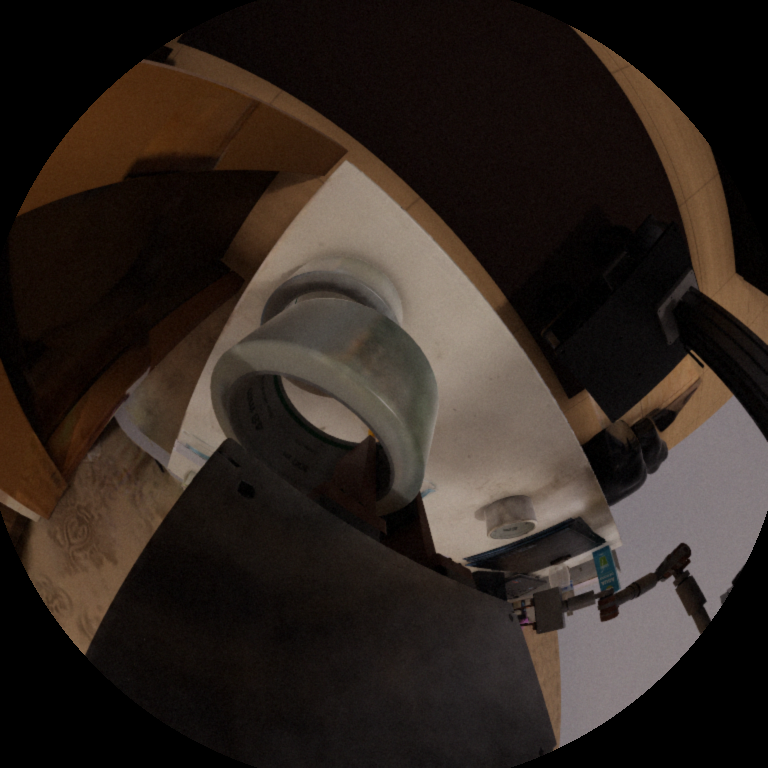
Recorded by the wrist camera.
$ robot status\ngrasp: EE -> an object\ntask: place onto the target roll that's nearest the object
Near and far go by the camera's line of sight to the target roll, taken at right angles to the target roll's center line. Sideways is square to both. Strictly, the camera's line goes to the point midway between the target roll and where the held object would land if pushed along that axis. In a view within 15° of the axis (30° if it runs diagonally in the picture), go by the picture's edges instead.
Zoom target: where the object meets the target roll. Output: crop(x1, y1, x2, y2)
crop(140, 160, 480, 500)
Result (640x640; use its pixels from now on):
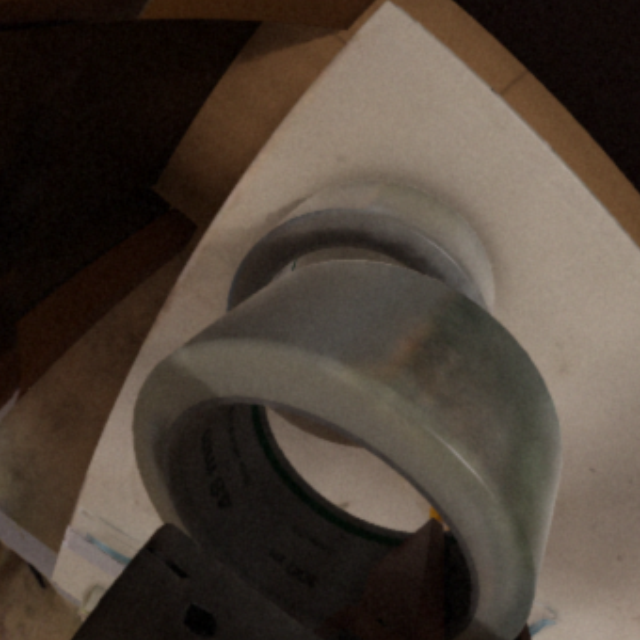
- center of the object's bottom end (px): (379, 435)
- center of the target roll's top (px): (352, 345)
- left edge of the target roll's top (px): (225, 299)
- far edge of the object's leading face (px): (340, 533)
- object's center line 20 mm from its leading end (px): (350, 479)
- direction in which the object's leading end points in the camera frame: [0.27, -0.56, 0.78]
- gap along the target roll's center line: 48.7 mm
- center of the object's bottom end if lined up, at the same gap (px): (315, 429)
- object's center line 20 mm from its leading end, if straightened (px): (365, 484)
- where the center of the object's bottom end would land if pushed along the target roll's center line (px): (403, 349)
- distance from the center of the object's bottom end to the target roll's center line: 19.6 mm
